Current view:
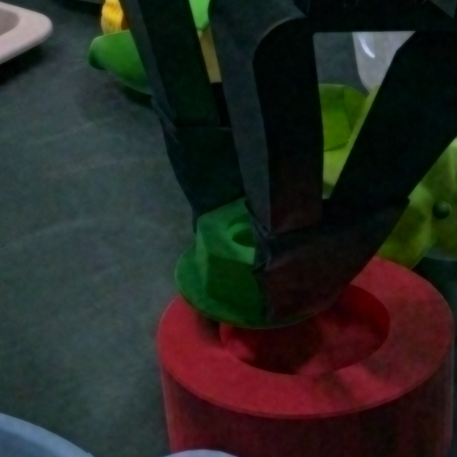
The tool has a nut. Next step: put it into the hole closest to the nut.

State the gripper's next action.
Tilt the nut's top 6 degrees left and 5 degrees away from the camera, pivoting on its lower end. Shift the nut 9.9 mm right and 10.8 mm towards the camera. Then slide it straight in.
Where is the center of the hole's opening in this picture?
(304, 323)
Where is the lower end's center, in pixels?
(255, 280)
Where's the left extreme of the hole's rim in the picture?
(219, 329)
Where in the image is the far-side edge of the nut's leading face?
(253, 235)
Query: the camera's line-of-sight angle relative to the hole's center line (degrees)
56
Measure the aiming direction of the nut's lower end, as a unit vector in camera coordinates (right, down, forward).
[-0.05, 0.80, 0.59]
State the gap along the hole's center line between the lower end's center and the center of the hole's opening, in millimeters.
4.6
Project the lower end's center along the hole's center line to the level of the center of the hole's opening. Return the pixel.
(256, 298)
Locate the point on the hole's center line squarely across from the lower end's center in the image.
(303, 305)
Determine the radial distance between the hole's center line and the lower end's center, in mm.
14.6
